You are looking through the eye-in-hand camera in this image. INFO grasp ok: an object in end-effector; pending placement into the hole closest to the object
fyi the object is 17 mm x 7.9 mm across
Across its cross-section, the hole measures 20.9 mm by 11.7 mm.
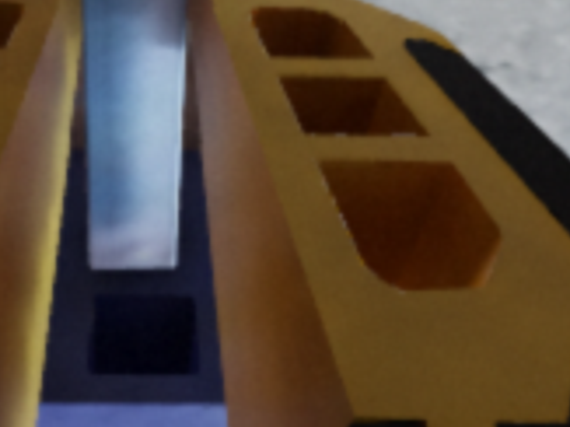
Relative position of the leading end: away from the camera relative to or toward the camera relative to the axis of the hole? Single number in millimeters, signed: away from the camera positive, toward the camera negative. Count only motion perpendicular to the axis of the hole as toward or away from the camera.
7.9
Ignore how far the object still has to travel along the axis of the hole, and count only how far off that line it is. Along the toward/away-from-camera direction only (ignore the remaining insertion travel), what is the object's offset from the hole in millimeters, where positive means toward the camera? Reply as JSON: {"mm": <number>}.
{"mm": -7.9}
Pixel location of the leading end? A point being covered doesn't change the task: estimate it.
(132, 247)
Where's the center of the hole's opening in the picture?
(143, 333)
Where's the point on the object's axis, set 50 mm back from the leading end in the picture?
(133, 48)
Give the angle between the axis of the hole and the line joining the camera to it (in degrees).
26°
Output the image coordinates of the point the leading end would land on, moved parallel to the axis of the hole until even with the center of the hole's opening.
(132, 283)
